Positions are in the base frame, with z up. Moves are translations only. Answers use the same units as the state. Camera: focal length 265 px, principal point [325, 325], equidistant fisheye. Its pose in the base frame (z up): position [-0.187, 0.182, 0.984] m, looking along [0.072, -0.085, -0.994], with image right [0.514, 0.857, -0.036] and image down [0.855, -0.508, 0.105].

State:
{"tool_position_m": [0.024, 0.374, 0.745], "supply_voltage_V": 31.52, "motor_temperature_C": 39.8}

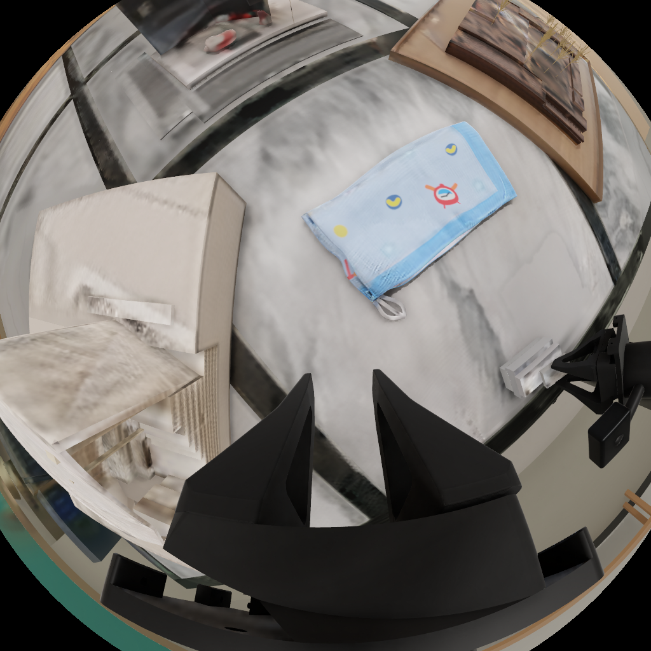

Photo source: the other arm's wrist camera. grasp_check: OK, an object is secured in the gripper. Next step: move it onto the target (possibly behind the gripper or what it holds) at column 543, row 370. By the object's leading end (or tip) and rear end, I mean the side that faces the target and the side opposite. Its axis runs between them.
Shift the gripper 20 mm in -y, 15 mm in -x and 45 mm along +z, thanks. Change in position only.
[-0.015, -0.020, 0.045]
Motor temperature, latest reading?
39.8 C
